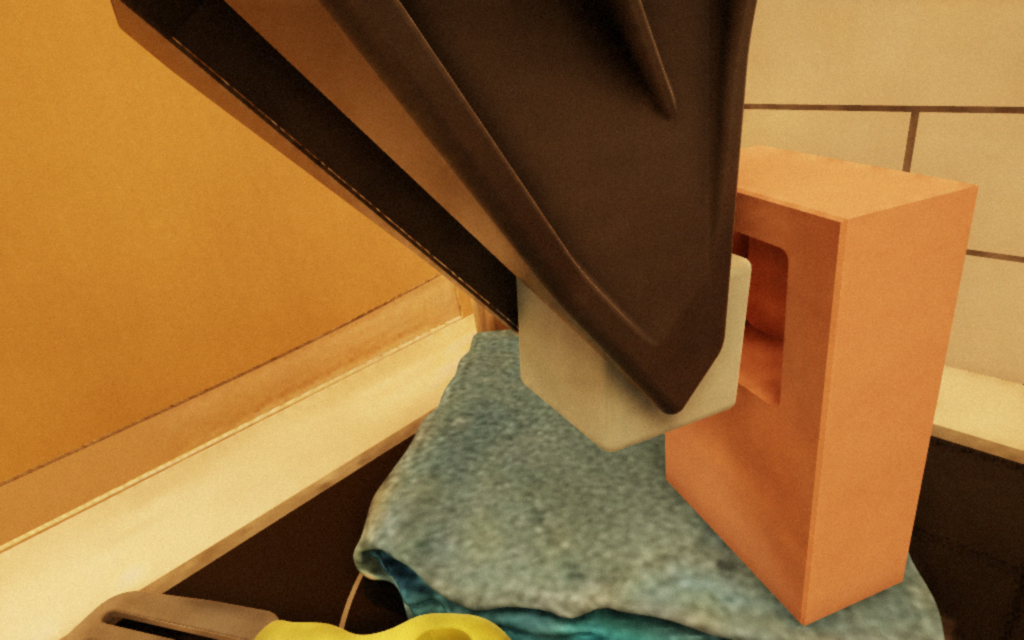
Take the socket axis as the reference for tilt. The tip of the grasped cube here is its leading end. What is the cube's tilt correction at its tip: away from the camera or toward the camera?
The tip needs 10.5° toward the camera.

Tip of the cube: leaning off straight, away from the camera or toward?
Away

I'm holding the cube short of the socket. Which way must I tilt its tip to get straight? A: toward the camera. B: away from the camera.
A

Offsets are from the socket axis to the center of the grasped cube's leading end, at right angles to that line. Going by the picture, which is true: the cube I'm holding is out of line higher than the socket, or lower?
higher
